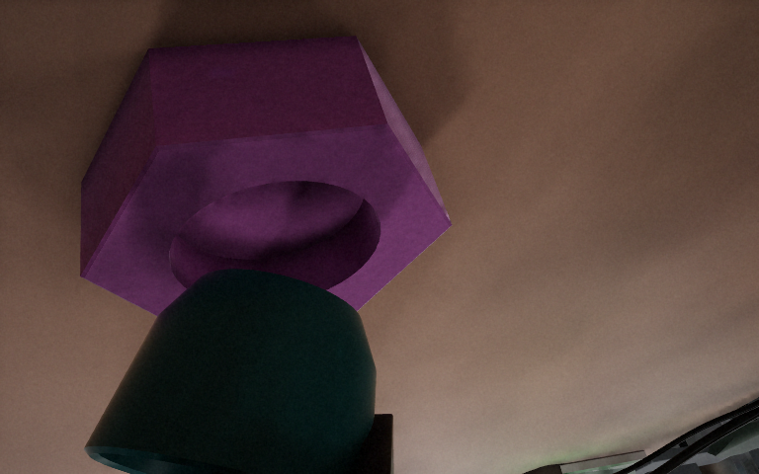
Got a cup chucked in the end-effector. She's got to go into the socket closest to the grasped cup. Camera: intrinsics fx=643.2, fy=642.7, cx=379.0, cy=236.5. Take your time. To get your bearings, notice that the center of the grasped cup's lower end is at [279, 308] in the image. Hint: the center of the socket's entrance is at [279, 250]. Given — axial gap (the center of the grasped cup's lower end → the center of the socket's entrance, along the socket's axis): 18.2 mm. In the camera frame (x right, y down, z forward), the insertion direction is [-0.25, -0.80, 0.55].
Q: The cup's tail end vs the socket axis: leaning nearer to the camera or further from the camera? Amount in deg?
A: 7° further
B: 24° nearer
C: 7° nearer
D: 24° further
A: A
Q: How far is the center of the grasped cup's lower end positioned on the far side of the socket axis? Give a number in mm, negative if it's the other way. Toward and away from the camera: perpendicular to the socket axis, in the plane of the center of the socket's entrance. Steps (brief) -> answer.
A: Leading end at [279, 308], socket at [279, 250]
Gap along the axis ≈ 18.2 mm
Pushed straight in, it lands at [269, 251]
Its miss has a component of 1.3 px nearer to the camera
Scale that way ≈ 2.04 px/mm
Offset = 1.3 / 2.04 = 0.6 mm
Answer: -0.6
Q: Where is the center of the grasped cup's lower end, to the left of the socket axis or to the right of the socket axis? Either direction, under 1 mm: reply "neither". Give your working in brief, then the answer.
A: Leading end at [279, 308], socket at [279, 250]
Gap along the axis ≈ 18.2 mm
Pushed straight in, it lands at [269, 251]
Its miss has a component of 10.1 px to the left
Scale that way ≈ 3.67 px/mm
Offset = 10.1 / 3.67 = 2.8 mm
Answer: Left
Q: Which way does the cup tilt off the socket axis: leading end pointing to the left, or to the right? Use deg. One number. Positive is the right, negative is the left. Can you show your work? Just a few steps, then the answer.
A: Leading end at [279, 308]
30 mm back along its center line: [247, 423]
If it were straight, that would be at [300, 418]
The difference has a component of 54.3 px to the left
At about 4.33 px/mm, that's 54.3 / 4.33 = 12.5 mm
Its tail end leans asin(12.5 / 30) = 25° that way, so its leading end points to the right
Answer: +25
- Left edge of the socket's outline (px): [171, 271]
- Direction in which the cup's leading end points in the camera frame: [0.19, -0.86, 0.47]
